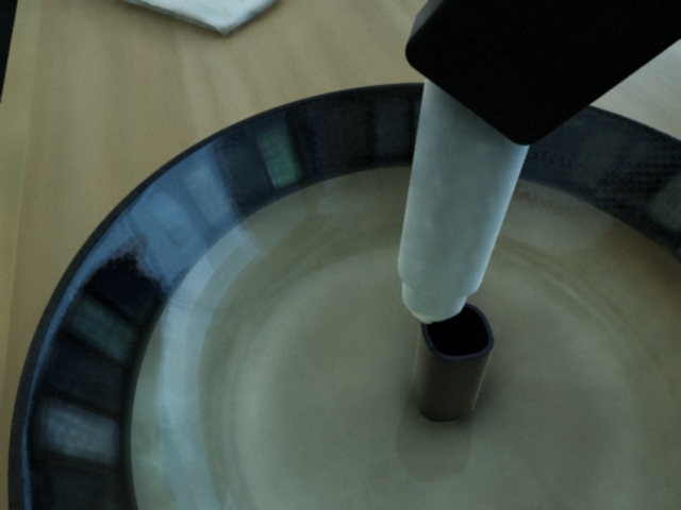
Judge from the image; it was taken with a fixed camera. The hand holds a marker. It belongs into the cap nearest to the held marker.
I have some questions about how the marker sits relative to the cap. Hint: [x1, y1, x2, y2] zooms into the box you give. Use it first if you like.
[330, 220, 530, 420]
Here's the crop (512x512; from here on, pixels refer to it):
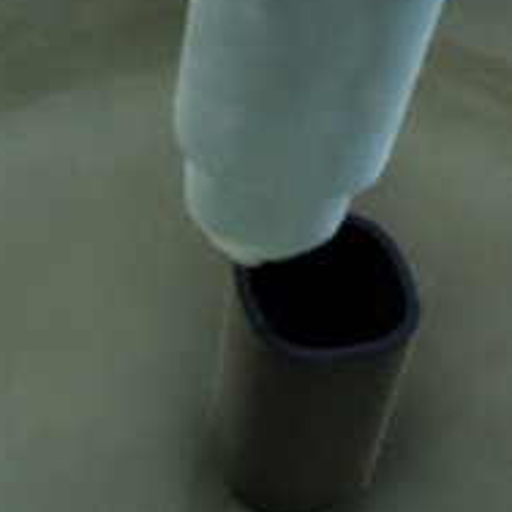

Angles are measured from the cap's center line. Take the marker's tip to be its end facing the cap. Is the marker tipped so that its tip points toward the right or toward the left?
Its tip points toward the left.

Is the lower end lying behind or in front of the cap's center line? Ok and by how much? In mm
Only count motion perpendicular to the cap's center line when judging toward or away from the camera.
In front, 2.3 mm

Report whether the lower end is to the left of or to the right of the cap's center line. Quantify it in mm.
Left, 8.0 mm

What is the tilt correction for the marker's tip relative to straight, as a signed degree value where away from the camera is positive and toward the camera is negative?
-4°

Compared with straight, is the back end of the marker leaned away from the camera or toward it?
Toward the camera

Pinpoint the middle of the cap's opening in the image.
(325, 283)

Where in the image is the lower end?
(247, 255)

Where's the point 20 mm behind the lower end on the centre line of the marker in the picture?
(275, 141)

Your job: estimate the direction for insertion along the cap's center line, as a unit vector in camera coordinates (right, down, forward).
[0.03, 0.66, 0.75]

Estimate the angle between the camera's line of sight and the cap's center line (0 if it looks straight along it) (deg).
35°

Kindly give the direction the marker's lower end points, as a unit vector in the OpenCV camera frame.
[0.00, 0.59, 0.80]

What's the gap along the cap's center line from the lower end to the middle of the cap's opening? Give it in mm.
5.3 mm

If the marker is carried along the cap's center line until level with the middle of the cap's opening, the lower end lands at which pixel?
(243, 285)

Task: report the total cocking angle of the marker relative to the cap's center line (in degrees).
5°
